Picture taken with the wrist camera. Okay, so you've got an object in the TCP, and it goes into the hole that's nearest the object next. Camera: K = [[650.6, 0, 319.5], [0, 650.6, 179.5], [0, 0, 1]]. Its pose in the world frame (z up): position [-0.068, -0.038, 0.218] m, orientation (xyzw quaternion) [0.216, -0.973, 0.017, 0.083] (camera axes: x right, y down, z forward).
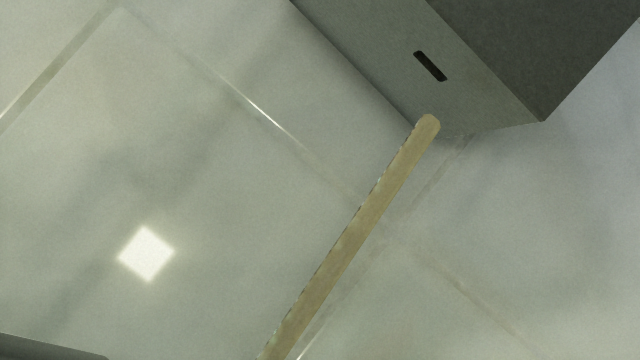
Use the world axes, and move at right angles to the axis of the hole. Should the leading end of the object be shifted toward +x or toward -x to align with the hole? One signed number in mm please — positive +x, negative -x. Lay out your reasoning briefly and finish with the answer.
Move to the right ≈ -9.4 mm, along [-0.93, 0.32, 0.16]
Move further from the camera ≈ 1.0 mm, along [-0.15, 0.05, -0.99]
x: -9.4 × -0.93 + 1.0 × -0.15 = 8.6 mm
=> 8.6

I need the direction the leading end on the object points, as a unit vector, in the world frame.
[-0.19, -0.98, -0.04]

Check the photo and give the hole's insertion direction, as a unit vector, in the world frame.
[-0.33, -0.95, 0.00]

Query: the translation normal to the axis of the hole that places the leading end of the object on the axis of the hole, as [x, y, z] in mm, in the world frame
[8.6, -3.0, -2.4]

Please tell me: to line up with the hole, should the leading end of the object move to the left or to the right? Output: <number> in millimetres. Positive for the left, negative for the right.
9.4

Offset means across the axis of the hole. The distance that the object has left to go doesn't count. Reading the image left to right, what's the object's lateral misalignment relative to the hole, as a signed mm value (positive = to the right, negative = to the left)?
+9.4 mm

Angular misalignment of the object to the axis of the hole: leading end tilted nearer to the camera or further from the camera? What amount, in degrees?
further, 1°

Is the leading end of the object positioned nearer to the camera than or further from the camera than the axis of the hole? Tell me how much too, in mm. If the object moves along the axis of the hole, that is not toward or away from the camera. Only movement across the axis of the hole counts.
nearer, 1.0 mm

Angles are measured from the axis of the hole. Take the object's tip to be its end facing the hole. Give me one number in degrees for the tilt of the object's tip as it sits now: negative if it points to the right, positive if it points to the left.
+8°

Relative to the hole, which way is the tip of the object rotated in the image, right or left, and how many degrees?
Left, 8 degrees
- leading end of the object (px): (434, 117)
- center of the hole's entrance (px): (430, 66)
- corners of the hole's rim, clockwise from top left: (411, 53), (419, 49), (448, 79), (440, 82)
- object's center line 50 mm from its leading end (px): (316, 288)
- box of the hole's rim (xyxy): [411, 49, 448, 82]
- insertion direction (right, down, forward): [0.69, -0.72, 0.12]
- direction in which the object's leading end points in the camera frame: [0.57, -0.81, 0.14]
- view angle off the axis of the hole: 70°
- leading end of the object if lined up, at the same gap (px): (405, 92)
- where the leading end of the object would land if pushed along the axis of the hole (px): (458, 91)
